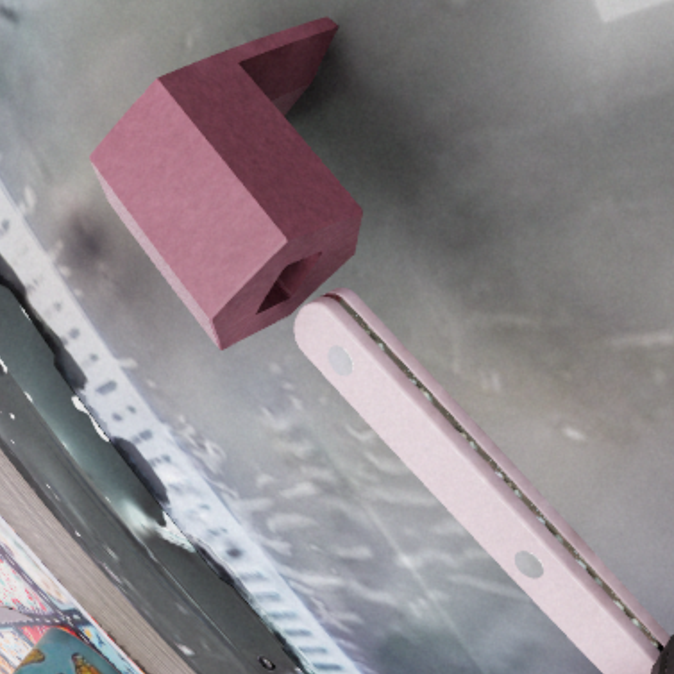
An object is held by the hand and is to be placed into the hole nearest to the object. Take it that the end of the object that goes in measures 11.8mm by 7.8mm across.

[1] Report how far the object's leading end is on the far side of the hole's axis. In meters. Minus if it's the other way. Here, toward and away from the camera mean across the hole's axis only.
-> 0.0090
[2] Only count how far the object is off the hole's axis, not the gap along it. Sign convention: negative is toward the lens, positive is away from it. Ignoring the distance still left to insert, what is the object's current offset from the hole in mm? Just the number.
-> 9.0
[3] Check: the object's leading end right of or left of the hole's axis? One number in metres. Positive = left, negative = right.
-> -0.0007
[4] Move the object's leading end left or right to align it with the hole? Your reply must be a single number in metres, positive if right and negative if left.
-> -0.0007
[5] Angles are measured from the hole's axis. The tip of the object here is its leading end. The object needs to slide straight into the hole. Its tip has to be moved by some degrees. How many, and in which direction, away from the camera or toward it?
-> 2.8 degrees, toward the camera.
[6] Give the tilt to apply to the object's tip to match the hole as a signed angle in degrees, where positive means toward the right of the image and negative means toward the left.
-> +3.2°
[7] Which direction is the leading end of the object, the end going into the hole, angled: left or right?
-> left
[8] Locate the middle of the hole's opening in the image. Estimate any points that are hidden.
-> (288, 282)
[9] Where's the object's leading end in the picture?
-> (311, 304)
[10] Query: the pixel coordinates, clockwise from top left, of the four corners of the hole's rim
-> (284, 266), (325, 249), (292, 297), (254, 315)
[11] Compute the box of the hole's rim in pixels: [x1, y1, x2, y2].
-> [254, 249, 325, 315]
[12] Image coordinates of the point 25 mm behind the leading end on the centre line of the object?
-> (409, 411)
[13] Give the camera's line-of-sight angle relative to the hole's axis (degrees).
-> 72.4°
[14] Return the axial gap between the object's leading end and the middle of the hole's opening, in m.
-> 0.0028 m
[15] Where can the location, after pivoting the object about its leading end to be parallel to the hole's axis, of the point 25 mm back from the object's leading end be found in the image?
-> (403, 417)
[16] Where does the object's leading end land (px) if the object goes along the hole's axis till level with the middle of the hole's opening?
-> (302, 292)
